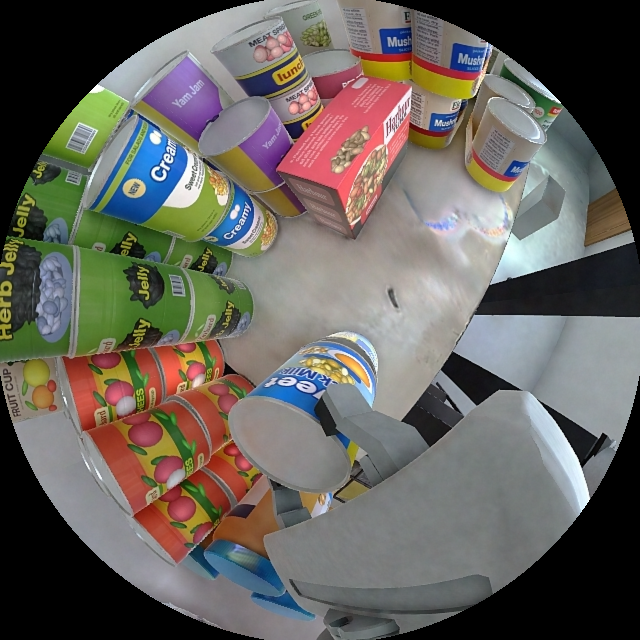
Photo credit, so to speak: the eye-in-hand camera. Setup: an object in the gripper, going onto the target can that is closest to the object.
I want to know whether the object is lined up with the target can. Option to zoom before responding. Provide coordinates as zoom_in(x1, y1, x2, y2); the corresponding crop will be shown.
zoom_in(230, 290, 430, 490)
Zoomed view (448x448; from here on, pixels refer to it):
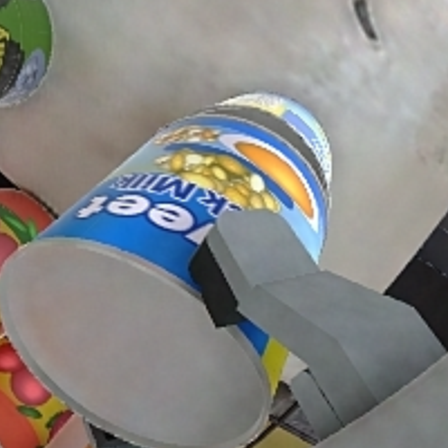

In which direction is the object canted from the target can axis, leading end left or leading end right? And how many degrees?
6.2° right

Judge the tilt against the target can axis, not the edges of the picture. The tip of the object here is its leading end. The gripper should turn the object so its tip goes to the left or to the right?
So the tip goes to the left.

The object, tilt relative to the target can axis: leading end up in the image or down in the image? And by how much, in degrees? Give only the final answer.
13.9° up

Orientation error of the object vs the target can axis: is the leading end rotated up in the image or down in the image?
up

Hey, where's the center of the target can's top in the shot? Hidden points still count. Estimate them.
[231, 201]

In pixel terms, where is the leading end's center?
[224, 211]

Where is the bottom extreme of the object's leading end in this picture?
[231, 290]

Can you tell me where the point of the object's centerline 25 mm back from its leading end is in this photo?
[199, 250]

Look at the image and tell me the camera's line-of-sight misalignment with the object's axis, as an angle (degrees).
36.9

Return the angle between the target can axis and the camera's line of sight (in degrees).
20.5

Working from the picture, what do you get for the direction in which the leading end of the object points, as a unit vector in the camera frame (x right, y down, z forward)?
[0.36, -0.26, 0.89]

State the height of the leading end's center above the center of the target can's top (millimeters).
11.9

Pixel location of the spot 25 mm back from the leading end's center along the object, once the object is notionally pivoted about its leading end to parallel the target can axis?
[206, 234]

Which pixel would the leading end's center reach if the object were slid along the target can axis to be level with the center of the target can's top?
[231, 201]
